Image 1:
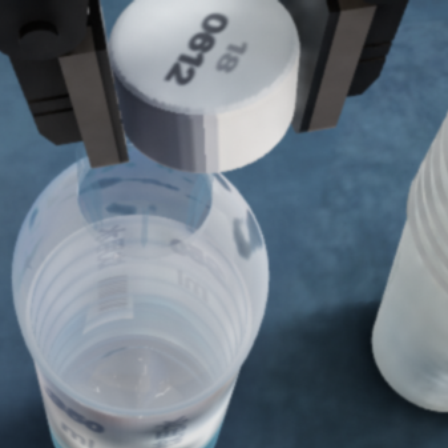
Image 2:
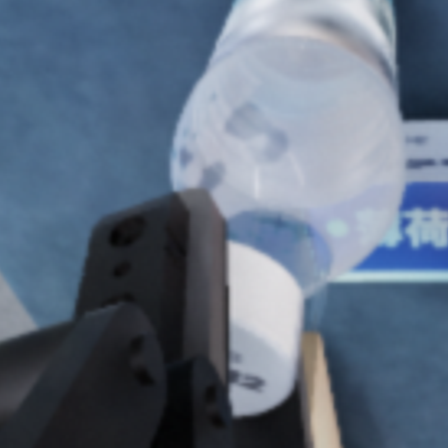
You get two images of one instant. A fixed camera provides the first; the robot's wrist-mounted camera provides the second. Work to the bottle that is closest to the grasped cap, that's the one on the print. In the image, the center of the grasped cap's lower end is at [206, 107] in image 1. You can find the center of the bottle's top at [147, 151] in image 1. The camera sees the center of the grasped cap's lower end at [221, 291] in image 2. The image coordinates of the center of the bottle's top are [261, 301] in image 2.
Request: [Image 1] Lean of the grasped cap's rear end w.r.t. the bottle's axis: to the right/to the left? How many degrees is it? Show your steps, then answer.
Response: Leading end at [206, 107]
10 mm back along its center line: [204, 65]
If it were straight, that would be at [211, 67]
The difference has a component of 7.4 px to the left
At about 6.11 px/mm, that's 7.4 / 6.11 = 1.2 mm
Its rear end leans asin(1.2 / 10) = 7° that way, so its leading end points to the right
So: 7 degrees left
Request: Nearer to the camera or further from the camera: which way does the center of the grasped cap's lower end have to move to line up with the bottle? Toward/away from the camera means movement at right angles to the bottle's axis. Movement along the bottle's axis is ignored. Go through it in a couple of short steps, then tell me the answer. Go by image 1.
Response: Image 1: leading end at [206, 107], bottle at [147, 151]
Image 2: leading end at [221, 291], bottle at [261, 301]
Let g be the gap along the axis, d the offset away from image 1's camera, and s the offset to the right in image 1
s ≈ 9.6 mm
In image 1 it looks 8.1 mm out along the axis: 0.6 g + 0.8 d - 0.04 s = 8.1
In image 2 it looks -7.5 mm across the axis (right is positive): -0.97 d - 0.26 s = -7.5
Solving: g = 7.3 mm, d = 5.2 mm
So: Nearer
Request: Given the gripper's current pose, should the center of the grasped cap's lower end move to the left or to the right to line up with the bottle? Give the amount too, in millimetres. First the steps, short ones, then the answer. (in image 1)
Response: Leading end at [206, 107], bottle at [147, 151]
Gap along the axis ≈ 7.3 mm
Pushed straight on, it lands at [202, 133]
Its miss has a component of 53.5 px to the right
Scale that way ≈ 5.56 px/mm
Offset = 53.5 / 5.56 = 9.6 mm
So: 9.6 mm left
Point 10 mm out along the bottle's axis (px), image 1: [148, 115]
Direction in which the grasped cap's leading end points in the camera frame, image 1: [0.04, 0.50, 0.87]
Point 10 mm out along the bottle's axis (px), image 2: [254, 341]
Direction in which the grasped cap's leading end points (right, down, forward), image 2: [0.21, -0.57, 0.79]
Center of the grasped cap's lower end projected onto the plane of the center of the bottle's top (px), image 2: [228, 263]
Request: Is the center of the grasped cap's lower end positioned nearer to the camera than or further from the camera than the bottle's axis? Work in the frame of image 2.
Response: Nearer
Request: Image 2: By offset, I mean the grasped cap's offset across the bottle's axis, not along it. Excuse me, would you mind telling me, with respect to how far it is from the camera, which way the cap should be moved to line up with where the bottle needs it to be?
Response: Farther from the camera
